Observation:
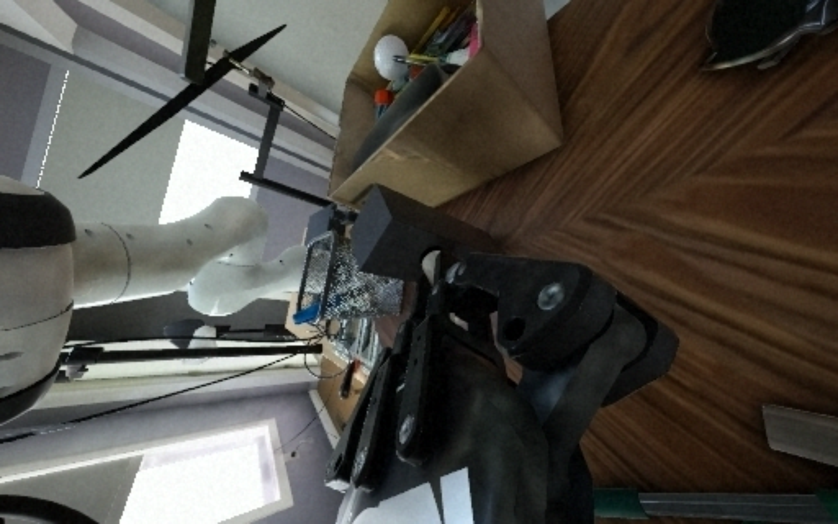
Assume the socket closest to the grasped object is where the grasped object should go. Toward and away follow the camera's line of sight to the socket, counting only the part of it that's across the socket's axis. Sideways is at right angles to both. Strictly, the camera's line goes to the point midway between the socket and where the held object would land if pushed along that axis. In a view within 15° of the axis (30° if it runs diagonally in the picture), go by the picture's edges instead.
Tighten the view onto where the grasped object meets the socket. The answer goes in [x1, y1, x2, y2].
[350, 170, 520, 340]
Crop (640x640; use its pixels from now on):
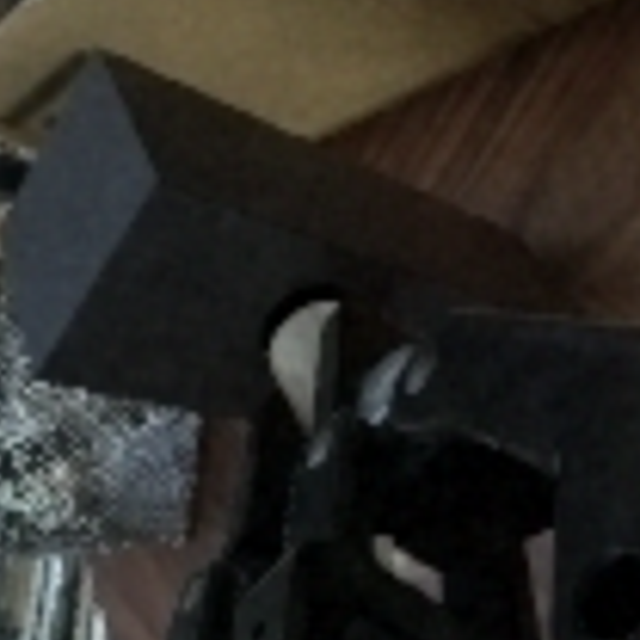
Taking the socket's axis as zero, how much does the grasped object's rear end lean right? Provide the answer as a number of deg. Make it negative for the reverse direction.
2
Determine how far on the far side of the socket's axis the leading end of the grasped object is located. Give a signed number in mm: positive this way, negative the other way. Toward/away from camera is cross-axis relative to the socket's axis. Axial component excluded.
-1
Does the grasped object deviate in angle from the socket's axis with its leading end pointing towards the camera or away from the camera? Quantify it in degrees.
4 deg towards
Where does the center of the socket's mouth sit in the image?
(307, 323)
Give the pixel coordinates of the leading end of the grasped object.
(310, 334)
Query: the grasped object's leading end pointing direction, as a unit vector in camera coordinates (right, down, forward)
[-0.39, -0.70, 0.60]
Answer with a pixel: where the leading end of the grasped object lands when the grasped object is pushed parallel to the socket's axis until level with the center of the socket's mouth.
(303, 322)
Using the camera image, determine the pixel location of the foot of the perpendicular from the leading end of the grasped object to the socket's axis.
(313, 335)
